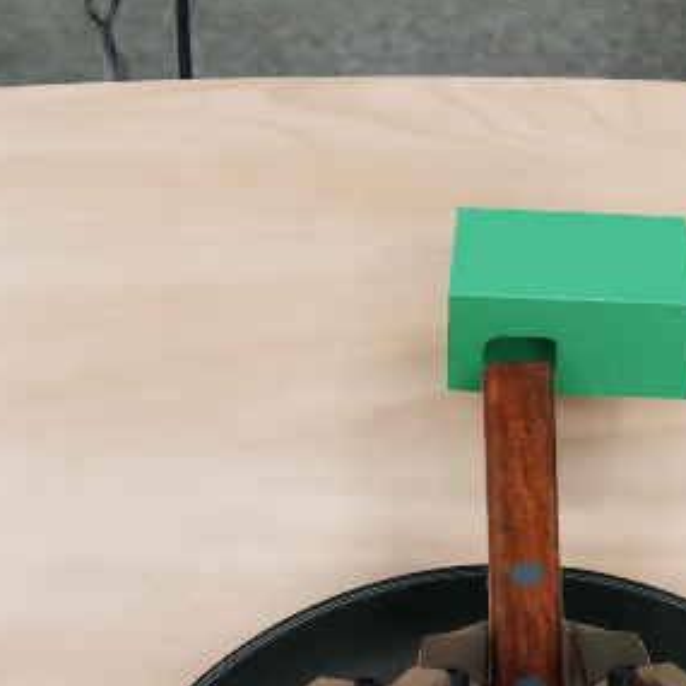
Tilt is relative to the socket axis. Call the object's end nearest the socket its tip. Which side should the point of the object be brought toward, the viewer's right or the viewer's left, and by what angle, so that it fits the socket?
The viewer's right, 2°
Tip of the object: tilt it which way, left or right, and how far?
2° to the right
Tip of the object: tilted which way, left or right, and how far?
2° to the left
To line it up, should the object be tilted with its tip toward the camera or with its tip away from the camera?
Tilt it 8° with its tip away from the camera.
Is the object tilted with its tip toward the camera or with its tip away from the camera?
It's tilted 8° with its tip toward the camera.
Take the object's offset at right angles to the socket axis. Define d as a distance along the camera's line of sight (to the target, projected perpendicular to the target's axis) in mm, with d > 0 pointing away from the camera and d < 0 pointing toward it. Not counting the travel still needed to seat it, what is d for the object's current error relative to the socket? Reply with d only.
3.4
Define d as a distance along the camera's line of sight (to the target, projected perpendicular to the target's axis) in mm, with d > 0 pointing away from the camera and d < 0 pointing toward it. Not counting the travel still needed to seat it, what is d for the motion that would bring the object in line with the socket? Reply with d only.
-3.4
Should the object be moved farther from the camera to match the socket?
No
